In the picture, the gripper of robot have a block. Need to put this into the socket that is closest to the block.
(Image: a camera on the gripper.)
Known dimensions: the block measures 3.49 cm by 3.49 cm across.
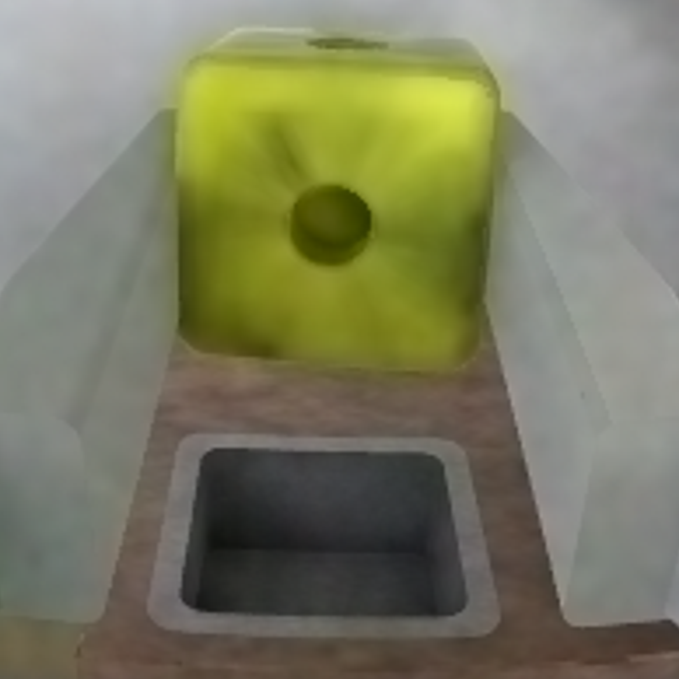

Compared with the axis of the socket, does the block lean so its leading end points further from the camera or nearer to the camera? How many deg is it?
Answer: nearer, 6.4°
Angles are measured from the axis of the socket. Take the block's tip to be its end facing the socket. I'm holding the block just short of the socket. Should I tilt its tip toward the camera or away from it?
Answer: Away from the camera.
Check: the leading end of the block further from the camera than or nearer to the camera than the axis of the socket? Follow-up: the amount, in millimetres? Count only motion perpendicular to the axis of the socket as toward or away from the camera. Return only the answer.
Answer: further, 3 mm
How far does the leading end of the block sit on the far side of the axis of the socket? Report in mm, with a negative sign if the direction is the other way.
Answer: 3
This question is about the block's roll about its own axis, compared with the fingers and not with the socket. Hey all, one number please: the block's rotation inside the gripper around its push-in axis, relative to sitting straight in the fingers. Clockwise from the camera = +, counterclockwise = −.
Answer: 4.1°
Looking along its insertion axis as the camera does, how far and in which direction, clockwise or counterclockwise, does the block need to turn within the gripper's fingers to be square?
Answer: It needs to turn 4.1° counterclockwise in the fingers.
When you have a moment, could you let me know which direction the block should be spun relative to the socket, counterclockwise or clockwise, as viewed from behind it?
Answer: Counterclockwise
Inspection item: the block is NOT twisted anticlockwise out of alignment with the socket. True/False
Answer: True
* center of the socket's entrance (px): (323, 526)
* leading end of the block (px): (333, 318)
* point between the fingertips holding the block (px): (334, 177)
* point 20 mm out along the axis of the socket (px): (330, 409)
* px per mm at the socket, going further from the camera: 4.5
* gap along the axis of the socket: 32 mm
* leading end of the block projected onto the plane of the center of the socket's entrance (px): (322, 512)
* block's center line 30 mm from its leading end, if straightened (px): (344, 91)
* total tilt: 6.4°
